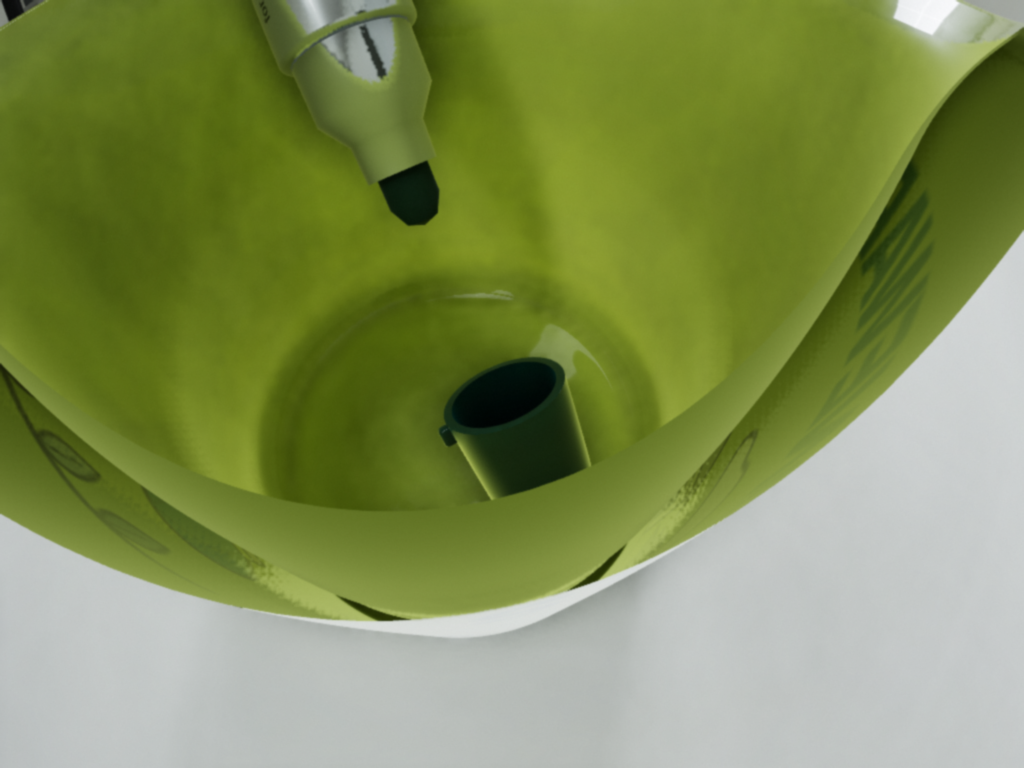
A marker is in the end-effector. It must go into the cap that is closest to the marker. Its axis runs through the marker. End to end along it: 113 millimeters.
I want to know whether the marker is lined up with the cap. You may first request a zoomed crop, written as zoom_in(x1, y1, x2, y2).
zoom_in(120, 0, 730, 610)
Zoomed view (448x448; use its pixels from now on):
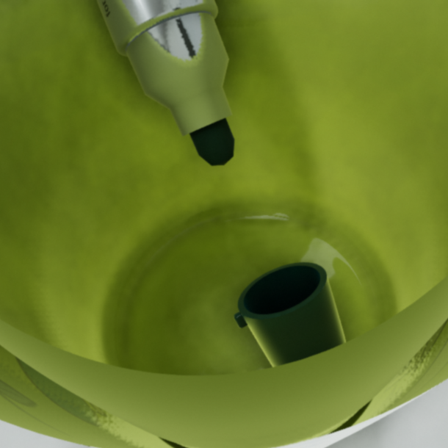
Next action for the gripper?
It's lined up and straight, so push it straight in.
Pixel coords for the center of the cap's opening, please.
[281, 288]
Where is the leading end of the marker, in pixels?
[224, 165]
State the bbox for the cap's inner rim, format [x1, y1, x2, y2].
[243, 265, 319, 314]
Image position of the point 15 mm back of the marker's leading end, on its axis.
[189, 83]
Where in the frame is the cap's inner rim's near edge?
[290, 308]
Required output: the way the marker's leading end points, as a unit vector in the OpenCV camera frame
[0.33, 0.81, 0.48]
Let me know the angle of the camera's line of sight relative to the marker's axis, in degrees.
83
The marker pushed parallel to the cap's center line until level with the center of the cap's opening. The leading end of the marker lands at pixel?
[276, 285]
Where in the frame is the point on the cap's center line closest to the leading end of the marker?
[228, 164]
